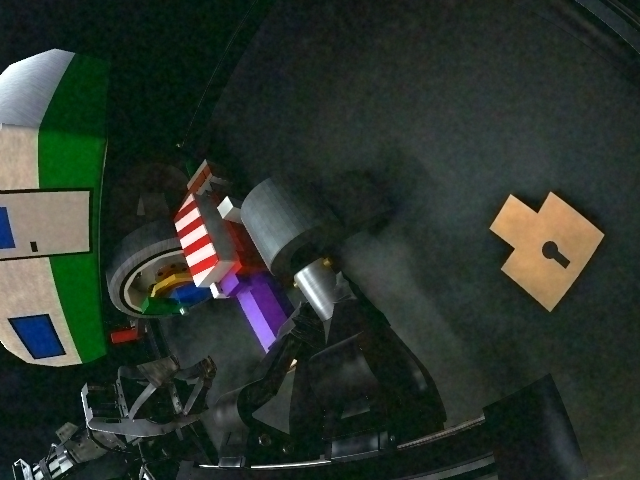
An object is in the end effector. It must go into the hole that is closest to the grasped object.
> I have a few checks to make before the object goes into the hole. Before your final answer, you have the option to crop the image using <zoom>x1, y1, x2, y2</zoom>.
<zoom>240, 210, 360, 330</zoom>
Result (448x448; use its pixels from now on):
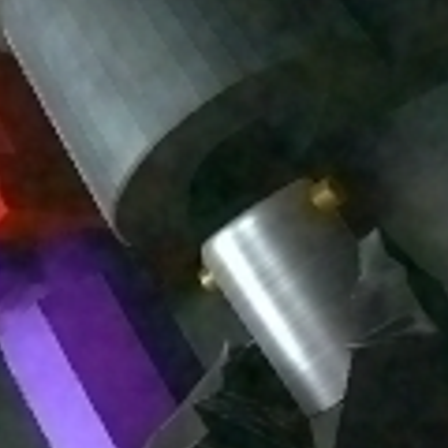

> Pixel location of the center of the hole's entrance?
(255, 155)

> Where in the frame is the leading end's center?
(254, 213)

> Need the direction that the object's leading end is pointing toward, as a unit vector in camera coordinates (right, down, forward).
[-0.55, -0.82, 0.16]

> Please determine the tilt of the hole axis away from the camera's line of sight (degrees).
66.4 deg

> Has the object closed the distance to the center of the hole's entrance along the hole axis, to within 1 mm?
no

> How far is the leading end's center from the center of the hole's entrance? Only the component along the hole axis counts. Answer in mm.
8.2 mm

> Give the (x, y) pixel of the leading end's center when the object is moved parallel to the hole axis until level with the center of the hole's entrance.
(225, 168)

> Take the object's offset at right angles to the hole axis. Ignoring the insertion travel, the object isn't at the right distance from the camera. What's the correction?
Move it farther from the camera.

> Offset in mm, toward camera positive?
2.2 mm

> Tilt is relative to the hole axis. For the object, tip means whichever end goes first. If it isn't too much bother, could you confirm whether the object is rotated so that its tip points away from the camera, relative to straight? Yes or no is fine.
No

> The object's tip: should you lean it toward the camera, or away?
away

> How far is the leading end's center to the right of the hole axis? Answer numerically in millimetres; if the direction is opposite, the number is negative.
-4.6

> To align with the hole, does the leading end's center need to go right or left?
right

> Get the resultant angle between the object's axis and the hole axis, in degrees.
15.3 deg
